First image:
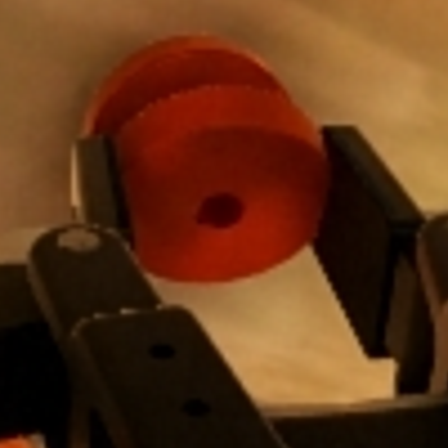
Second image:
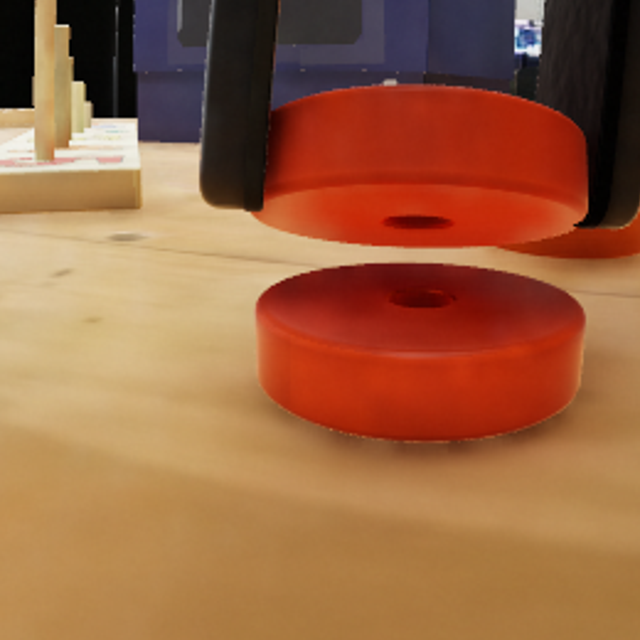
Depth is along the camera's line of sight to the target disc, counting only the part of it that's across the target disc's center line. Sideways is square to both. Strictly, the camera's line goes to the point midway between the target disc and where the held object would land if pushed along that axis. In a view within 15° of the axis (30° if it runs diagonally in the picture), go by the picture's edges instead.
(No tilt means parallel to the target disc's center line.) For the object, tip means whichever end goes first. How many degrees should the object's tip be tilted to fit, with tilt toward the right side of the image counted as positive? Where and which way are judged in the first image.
-13°
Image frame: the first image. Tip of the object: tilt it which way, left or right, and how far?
13° to the left
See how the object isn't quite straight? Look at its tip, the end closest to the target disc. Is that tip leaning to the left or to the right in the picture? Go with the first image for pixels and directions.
Right
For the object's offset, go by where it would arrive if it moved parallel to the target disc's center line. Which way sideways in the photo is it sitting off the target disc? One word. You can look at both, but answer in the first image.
right
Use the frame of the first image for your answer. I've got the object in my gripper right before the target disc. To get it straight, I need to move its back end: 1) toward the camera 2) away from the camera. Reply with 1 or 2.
1
